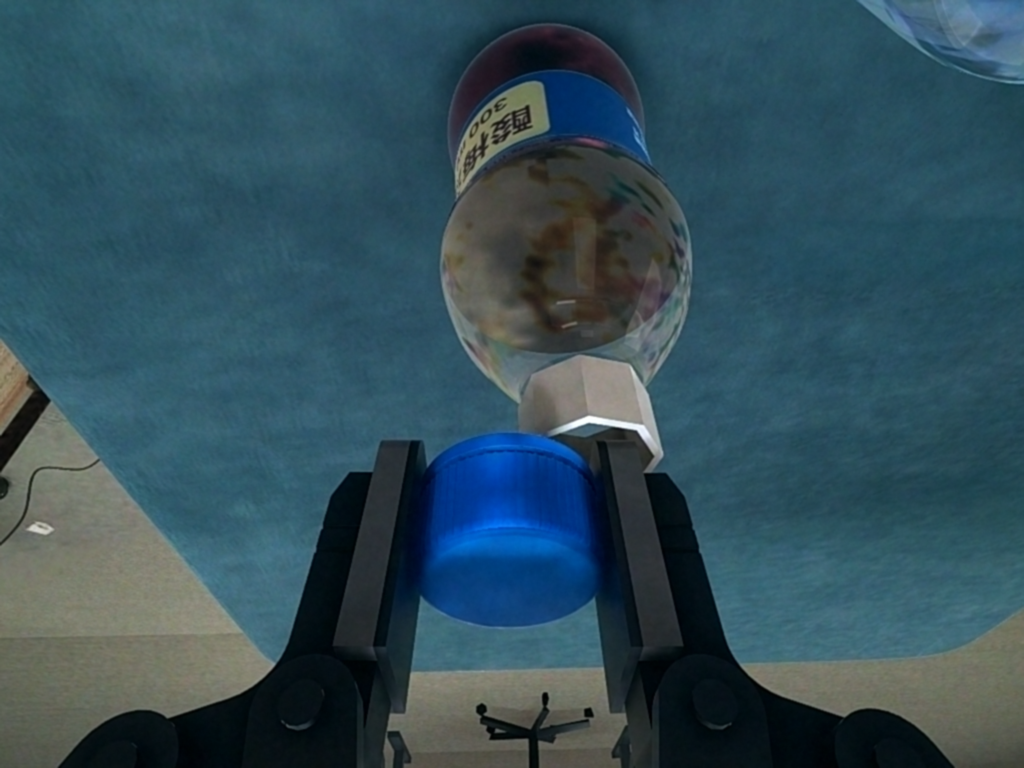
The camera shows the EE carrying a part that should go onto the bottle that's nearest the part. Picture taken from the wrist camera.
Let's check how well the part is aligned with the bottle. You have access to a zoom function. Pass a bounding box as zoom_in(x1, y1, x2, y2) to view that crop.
zoom_in(230, 200, 750, 720)
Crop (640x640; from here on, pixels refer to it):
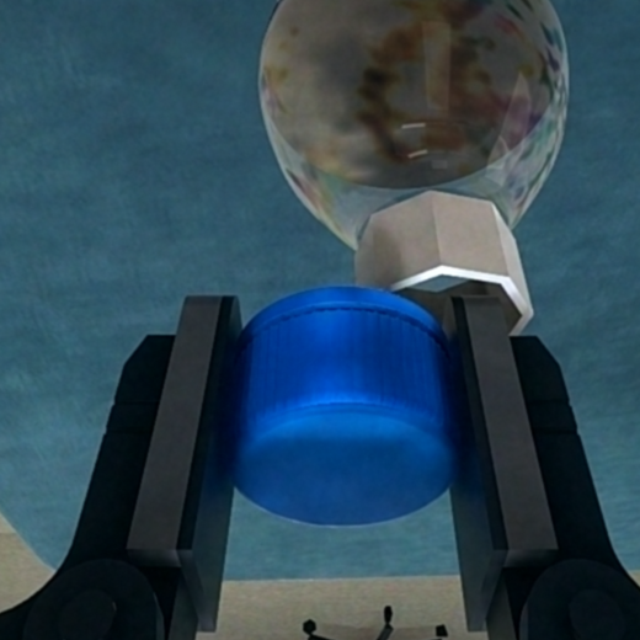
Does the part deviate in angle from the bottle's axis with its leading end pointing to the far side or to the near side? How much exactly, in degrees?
far side, 5 degrees
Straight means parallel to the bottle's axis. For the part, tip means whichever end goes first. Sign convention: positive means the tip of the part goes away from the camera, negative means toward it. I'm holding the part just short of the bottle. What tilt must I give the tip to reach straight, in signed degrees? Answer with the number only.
-5
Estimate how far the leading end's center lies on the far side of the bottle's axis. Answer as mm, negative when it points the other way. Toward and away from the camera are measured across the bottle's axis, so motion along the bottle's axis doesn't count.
1
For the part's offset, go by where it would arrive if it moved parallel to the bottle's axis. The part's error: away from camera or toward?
Away from the camera.
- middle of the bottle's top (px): (444, 323)
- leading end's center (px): (342, 359)
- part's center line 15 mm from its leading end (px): (343, 453)
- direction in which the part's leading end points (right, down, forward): [-0.02, -0.66, 0.75]
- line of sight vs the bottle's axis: 54 degrees
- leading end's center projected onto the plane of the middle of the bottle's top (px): (341, 335)
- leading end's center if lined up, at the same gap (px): (447, 347)
